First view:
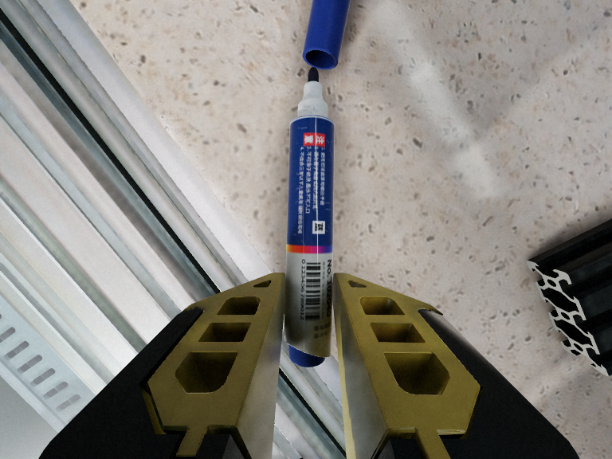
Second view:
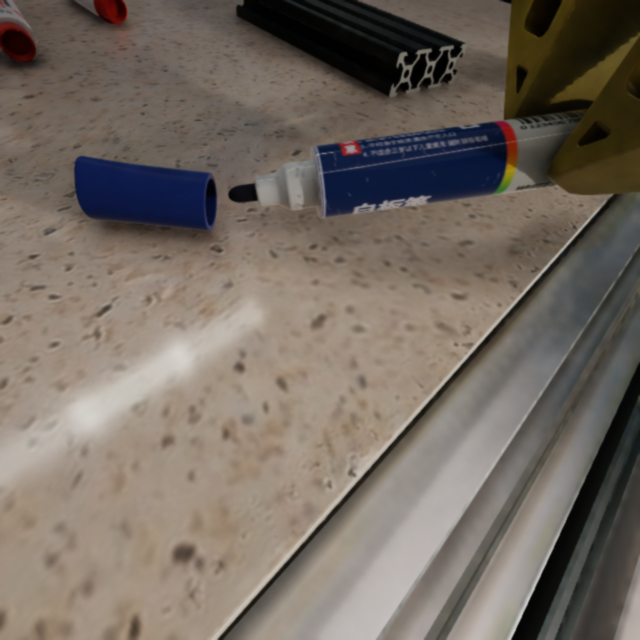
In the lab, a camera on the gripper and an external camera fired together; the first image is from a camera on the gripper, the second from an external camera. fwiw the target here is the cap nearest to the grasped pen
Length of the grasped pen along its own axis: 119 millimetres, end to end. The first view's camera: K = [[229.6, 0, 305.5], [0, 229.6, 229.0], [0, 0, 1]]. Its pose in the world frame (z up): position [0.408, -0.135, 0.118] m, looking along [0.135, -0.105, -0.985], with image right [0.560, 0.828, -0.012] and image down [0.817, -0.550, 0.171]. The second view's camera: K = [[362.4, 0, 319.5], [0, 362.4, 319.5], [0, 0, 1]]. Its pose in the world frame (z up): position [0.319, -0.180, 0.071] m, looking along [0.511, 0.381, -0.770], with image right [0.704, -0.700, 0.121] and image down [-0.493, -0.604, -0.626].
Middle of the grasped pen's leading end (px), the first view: [313, 67]
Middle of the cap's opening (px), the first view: [320, 59]
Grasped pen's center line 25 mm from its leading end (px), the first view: [312, 128]
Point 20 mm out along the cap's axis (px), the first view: [310, 109]
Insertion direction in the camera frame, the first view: [0.20, -0.97, -0.16]
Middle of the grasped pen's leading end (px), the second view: [228, 195]
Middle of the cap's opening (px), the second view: [211, 202]
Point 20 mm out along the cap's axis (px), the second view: [282, 210]
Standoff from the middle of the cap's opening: 5 mm
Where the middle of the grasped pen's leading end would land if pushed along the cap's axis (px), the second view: [207, 193]
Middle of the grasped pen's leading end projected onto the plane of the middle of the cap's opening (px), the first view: [316, 53]
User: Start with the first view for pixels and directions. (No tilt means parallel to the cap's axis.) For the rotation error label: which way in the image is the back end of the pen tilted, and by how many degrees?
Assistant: Right, 10°
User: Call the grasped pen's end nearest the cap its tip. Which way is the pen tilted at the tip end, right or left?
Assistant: Left
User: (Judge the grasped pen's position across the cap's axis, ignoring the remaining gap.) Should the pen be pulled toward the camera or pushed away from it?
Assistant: pushed
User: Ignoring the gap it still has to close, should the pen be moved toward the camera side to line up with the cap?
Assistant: No
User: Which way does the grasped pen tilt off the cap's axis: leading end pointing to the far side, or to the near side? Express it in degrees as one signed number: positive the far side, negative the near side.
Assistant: 10
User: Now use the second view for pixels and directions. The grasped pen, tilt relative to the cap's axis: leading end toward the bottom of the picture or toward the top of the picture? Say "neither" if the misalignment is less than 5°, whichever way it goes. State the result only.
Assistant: Down
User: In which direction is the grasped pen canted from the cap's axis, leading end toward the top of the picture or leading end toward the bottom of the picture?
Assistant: Down
